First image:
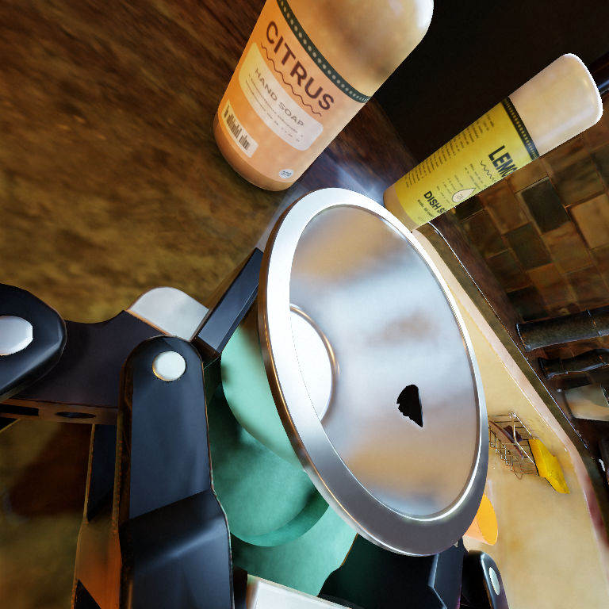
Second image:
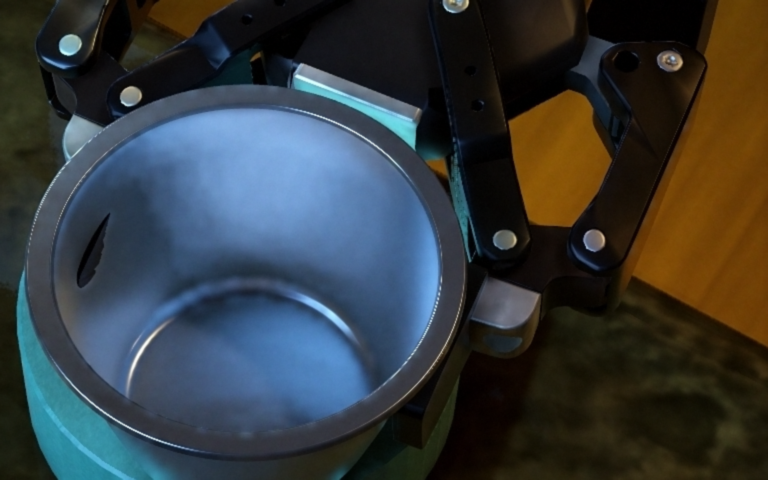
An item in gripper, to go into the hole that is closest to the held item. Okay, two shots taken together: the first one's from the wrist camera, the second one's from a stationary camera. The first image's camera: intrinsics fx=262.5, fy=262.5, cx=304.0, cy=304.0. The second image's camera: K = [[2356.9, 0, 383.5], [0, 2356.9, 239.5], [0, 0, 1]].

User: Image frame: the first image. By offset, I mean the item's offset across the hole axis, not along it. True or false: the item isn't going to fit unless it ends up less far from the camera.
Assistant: True
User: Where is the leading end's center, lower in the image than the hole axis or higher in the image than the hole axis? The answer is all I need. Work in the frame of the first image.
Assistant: Higher
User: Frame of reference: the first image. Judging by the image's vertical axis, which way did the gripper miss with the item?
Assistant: Up
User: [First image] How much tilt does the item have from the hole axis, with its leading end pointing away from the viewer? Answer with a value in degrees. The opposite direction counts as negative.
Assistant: 0
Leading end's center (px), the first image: (286, 367)
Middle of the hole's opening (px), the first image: (286, 432)
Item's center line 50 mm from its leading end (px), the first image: (384, 340)
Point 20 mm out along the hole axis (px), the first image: (321, 433)
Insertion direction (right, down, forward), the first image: [-0.62, 0.33, 0.71]
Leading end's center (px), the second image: (247, 398)
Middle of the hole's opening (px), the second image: (243, 304)
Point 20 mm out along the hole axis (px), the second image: (243, 258)
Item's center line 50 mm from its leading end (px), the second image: (247, 280)
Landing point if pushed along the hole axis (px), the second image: (247, 398)
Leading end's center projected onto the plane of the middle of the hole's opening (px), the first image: (285, 368)
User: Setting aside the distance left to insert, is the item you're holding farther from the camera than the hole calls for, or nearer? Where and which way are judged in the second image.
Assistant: Nearer
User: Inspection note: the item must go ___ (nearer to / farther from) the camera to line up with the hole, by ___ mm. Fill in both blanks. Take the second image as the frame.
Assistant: Farther from, 25.0 mm
